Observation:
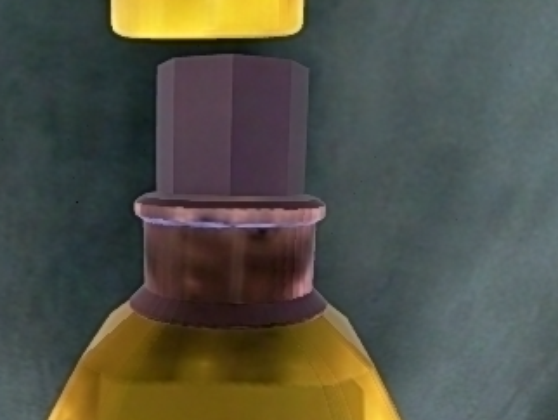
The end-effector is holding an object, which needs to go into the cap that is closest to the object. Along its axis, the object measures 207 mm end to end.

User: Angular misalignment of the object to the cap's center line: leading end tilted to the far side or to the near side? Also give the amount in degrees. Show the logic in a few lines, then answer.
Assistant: Leading end at [233, 64]
50 mm back along its center line: [227, 347]
If it were straight, that would be at [229, 318]
The difference has a component of 37.2 px to the near side
At about 2.82 px/mm, that's 37.2 / 2.82 = 13.2 mm
Its back end leans asin(13.2 / 50) = 15° that way, so its leading end points to the far side
Answer: 15° to the far side
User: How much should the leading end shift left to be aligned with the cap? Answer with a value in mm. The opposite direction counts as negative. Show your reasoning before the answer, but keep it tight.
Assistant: Leading end at [233, 64], cap at [206, 30]
Gap along the axis ≈ 5.8 mm
Pushed straight in, it lands at [233, 30]
Its miss has a component of 26.8 px right
Scale that way ≈ 6.39 px/mm
Offset = 26.8 / 6.39 = 4.2 mm
Answer: 4.2
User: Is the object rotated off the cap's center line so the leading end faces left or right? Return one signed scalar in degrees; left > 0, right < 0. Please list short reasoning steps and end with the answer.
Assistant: Leading end at [233, 64]
50 mm back along its center line: [227, 347]
If it were straight, that would be at [229, 318]
The difference has a component of 3.4 px left
At about 5.29 px/mm, that's 3.4 / 5.29 = 0.6 mm
Its back end leans asin(0.6 / 50) = 1° that way, so its leading end points right
Answer: -1
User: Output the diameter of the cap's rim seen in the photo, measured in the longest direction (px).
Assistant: 164
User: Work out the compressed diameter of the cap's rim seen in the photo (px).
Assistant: 13
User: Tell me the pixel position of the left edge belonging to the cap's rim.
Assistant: [124, 33]
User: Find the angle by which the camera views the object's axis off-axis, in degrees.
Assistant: 83
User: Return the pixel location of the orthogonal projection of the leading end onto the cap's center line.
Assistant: [206, 64]
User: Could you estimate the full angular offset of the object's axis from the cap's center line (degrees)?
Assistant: 15
